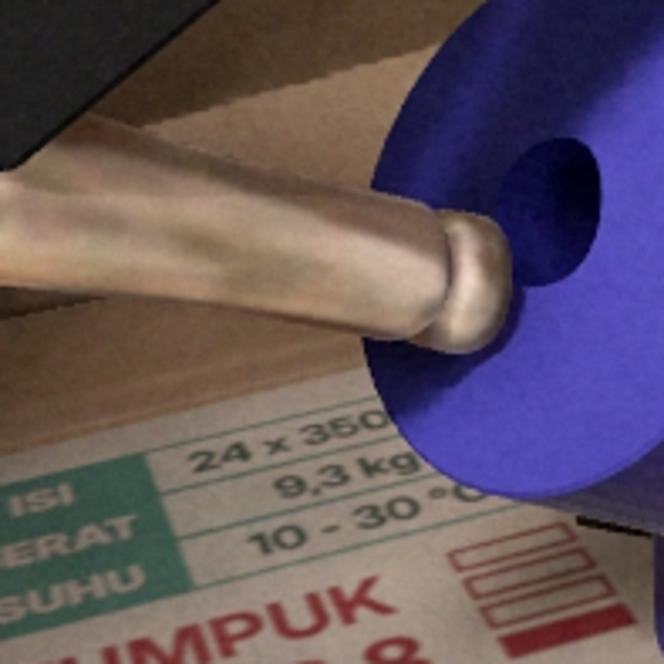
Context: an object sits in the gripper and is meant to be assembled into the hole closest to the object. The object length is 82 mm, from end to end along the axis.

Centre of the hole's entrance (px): [546, 211]
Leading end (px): [469, 285]
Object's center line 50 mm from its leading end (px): [70, 201]
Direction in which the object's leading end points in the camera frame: [0.72, 0.21, 0.66]
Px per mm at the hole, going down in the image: 9.4
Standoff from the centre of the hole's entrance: 2.2 mm
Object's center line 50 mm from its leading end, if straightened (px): [83, 156]
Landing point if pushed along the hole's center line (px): [484, 289]

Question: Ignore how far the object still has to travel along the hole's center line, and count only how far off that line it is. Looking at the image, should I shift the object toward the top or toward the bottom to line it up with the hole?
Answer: Shift it toward the top of the image.

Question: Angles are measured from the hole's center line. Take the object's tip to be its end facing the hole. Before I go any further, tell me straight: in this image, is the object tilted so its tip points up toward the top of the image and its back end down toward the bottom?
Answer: Yes

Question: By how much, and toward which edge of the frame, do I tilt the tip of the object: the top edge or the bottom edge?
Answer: 5° toward the bottom edge

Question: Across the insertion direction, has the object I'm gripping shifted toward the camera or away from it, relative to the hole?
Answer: It has shifted away from the camera.

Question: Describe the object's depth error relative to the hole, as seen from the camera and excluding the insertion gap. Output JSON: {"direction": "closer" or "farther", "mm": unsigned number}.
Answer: {"direction": "farther", "mm": 5.0}
